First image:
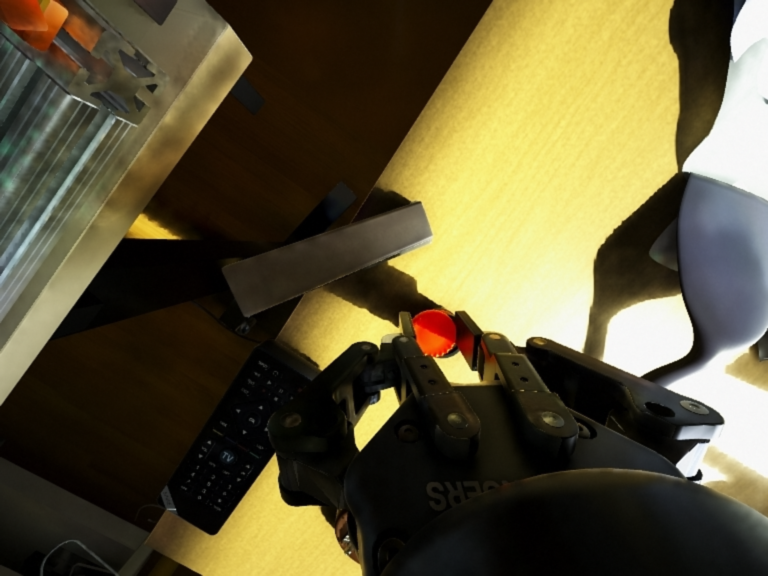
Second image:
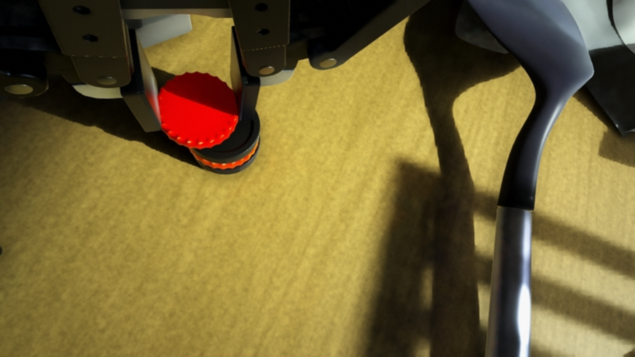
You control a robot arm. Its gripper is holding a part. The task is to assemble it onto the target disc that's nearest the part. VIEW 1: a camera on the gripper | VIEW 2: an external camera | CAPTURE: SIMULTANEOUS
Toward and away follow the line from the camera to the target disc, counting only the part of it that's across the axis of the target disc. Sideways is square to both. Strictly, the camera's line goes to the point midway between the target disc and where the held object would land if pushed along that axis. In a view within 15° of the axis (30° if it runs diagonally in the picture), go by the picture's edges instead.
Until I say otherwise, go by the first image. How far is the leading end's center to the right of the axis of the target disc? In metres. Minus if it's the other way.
-0.006

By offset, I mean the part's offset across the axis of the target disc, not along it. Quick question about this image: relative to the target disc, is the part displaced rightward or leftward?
It's displaced leftward.

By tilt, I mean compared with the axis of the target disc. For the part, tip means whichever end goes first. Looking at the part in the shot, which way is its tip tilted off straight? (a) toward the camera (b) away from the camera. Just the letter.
a

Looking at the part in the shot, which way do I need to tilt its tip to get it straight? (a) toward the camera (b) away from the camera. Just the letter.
b

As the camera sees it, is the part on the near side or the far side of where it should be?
the near side

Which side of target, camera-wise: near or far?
Near.
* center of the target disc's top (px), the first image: (442, 336)
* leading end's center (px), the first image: (430, 332)
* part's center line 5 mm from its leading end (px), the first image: (432, 334)
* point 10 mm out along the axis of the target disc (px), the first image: (446, 342)
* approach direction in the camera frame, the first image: [0.02, -0.17, 0.99]
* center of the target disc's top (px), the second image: (222, 123)
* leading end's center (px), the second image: (199, 113)
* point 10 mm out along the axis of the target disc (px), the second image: (221, 112)
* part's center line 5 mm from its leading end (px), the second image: (198, 108)
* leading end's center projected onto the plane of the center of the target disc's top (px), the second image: (199, 116)
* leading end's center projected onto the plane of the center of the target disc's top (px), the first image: (430, 330)
